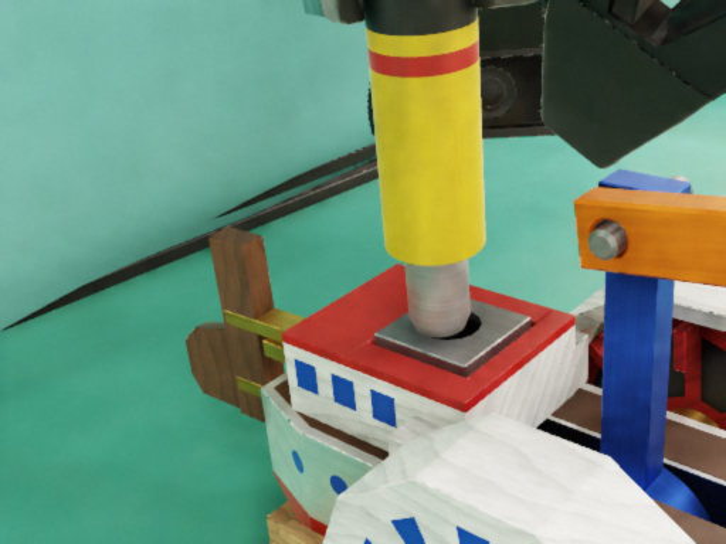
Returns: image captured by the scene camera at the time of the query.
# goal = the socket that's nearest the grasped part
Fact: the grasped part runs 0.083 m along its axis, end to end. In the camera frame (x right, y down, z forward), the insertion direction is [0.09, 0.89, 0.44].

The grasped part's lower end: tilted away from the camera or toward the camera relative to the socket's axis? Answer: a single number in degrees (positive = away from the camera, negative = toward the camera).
3
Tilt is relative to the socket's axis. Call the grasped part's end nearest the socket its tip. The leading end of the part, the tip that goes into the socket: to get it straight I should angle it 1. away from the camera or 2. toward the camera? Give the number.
2
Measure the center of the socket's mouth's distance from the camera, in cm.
23.2 cm
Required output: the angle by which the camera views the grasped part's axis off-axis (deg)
58
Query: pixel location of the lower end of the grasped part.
(440, 323)
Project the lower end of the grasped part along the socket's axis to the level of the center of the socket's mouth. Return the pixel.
(440, 329)
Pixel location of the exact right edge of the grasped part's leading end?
(468, 322)
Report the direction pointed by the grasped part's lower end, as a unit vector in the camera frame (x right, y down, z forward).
[0.09, 0.87, 0.48]
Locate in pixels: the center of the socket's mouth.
(449, 323)
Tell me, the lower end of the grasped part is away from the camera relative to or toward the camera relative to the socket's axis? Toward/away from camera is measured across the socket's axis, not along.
Toward
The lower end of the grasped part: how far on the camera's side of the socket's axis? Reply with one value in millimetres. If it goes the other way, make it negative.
2
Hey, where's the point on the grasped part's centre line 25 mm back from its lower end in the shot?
(434, 226)
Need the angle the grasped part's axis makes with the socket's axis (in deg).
3
